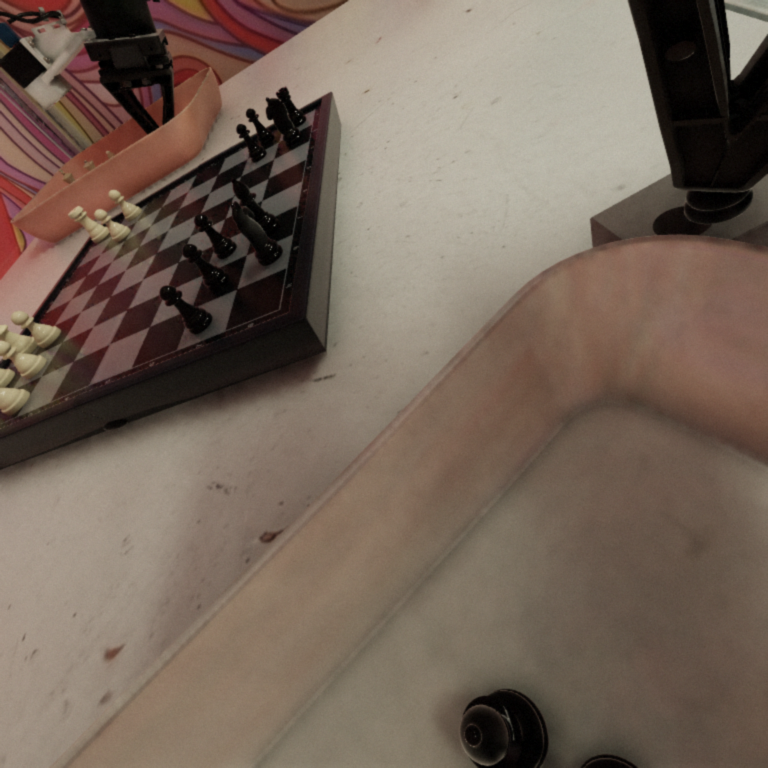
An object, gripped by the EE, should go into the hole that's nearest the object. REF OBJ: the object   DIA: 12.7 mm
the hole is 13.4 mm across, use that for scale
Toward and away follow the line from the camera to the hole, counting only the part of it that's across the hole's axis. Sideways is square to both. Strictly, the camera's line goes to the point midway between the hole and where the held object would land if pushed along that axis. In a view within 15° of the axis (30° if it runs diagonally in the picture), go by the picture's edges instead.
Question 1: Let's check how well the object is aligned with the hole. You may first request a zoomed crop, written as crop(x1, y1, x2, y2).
crop(548, 120, 768, 340)
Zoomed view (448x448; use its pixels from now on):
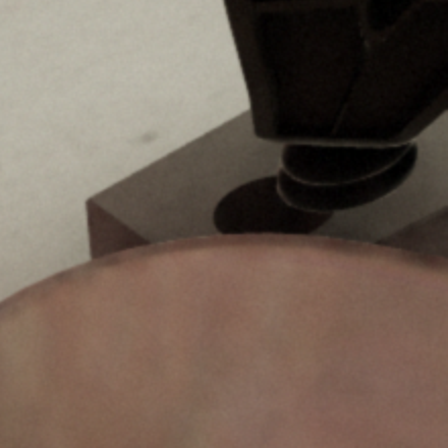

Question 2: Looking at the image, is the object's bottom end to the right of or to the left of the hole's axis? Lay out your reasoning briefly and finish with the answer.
Lower end at x=343, y=177, hole at x=273, y=208
Gap along the axis ≈ 8.6 mm
Pushed straight in, it lands at x=334, y=236
Its miss has a component of 65.2 px right
Scale that way ≈ 9.75 px/mm
Offset = 65.2 / 9.75 = 6.7 mm
=> right

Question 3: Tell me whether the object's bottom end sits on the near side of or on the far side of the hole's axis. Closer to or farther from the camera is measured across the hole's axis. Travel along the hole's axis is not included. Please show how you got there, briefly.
Lower end at x=343, y=177, hole at x=273, y=208
Gap along the axis ≈ 8.6 mm
Pushed straight in, it lands at x=334, y=236
Its miss has a component of 34.1 px to the near side
Scale that way ≈ 5.34 px/mm
Offset = 34.1 / 5.34 = 6.4 mm
=> near side

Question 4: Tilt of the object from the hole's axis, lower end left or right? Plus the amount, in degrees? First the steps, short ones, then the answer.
Lower end at x=343, y=177
10 mm back along its center line: x=347, y=99
If it were straight, that would be at x=356, y=97
The difference has a component of 8.8 px left
At about 11.82 px/mm, that's 8.8 / 11.82 = 0.7 mm
Its back end leans asin(0.7 / 10) = 4° that way, so its lower end points right
=> right, 4°
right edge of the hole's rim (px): x=337, y=202
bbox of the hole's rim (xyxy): [213, 174, 337, 243]
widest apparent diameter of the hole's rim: 126 px
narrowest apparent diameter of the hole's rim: 66 px
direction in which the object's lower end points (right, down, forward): [0.48, 0.57, 0.67]
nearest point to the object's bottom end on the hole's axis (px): x=278, y=150
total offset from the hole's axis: 9.2 mm
